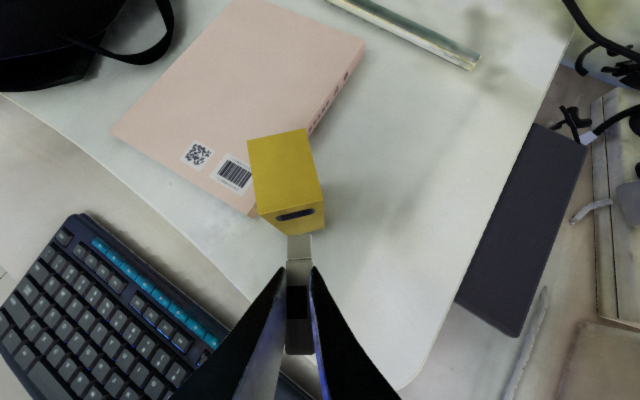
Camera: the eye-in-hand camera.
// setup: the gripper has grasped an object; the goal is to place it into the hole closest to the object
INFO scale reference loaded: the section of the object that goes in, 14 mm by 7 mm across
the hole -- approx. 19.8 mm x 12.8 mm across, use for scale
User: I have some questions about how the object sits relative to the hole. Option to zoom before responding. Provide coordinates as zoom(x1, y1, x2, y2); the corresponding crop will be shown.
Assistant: zoom(220, 170, 400, 350)
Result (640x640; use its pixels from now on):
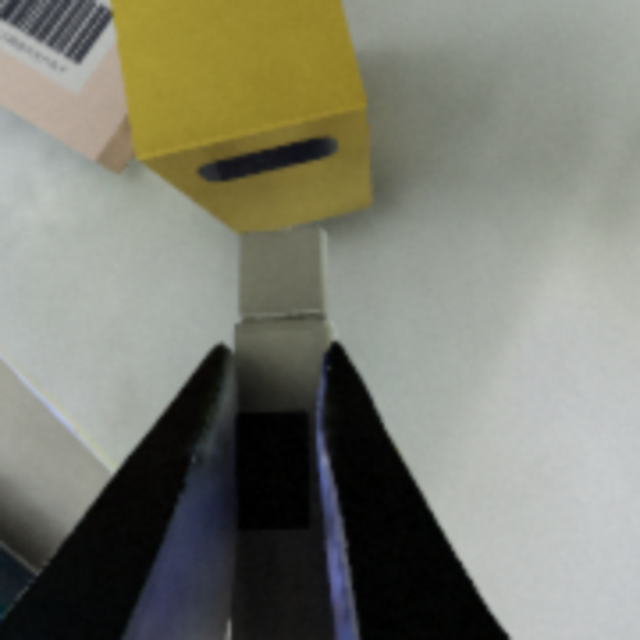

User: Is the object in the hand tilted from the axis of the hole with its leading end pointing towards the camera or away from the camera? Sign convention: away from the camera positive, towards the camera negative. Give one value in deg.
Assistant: +2

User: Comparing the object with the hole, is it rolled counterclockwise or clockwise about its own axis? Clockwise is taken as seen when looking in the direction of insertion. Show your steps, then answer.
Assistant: Across its leading end, its midline runs from (243, 234) to (323, 228)
Matched to the hole, that would run from (241, 233) to (324, 229)
So it's rolled about 7° counterclockwise
Answer: counterclockwise

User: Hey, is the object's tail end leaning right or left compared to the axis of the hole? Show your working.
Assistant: Leading end at (283, 231)
30 mm back along its center line: (286, 457)
If it were straight, that would be at (328, 450)
The difference has a component of 43.1 px left
At about 7.61 px/mm, that's 43.1 / 7.61 = 5.7 mm
Its tail end leans asin(5.7 / 30) = 11° that way, so its leading end points right
Answer: left

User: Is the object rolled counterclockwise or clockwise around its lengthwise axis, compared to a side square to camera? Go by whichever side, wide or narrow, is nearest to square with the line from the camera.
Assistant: counterclockwise

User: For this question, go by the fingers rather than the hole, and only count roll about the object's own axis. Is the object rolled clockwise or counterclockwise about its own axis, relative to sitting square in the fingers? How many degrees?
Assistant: counterclockwise, 8°

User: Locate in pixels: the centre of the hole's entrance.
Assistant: (269, 160)

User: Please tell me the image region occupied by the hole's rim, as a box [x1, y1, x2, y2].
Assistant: [198, 135, 333, 183]

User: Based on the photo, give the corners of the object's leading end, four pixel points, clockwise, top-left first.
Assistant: (238, 232), (320, 226), (326, 231), (247, 237)

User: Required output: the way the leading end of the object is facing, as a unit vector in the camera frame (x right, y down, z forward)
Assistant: [-0.04, -0.94, 0.33]

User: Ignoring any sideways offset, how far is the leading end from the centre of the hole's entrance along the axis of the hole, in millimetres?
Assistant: 12.1 mm

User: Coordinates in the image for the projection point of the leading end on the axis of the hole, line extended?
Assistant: (285, 236)
